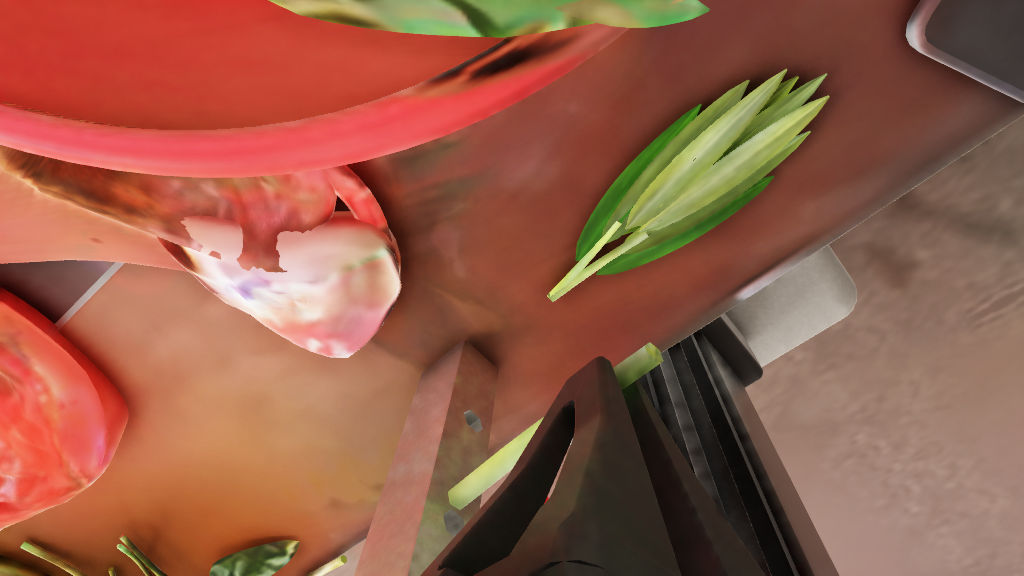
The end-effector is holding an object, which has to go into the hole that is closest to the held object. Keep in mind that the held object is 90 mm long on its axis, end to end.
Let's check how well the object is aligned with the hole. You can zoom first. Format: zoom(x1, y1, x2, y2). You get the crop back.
zoom(400, 420, 540, 560)
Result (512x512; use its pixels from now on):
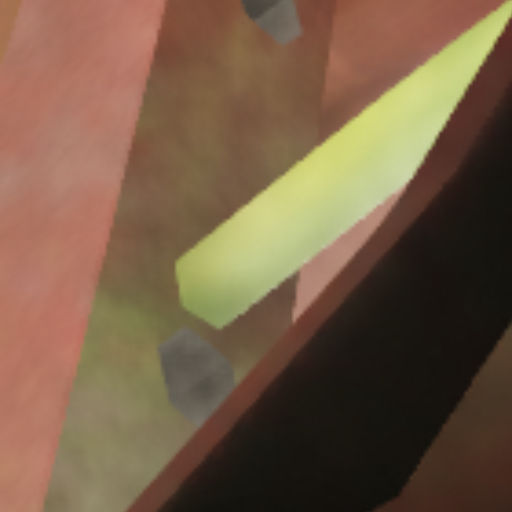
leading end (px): (211, 285)

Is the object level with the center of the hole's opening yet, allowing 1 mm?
no

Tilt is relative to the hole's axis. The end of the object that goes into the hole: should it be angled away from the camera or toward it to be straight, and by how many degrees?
Toward the camera, 16°

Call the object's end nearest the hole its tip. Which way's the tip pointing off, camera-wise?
Away from the camera.
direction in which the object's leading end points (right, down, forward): [-0.58, 0.58, 0.57]
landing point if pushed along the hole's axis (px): (160, 321)
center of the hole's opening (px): (200, 382)
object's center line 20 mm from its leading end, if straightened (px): (373, 171)
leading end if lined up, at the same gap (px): (252, 347)

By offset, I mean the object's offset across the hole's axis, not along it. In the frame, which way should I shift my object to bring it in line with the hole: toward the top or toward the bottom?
bottom

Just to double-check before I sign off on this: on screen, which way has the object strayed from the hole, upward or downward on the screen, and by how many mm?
Upward, 6.4 mm
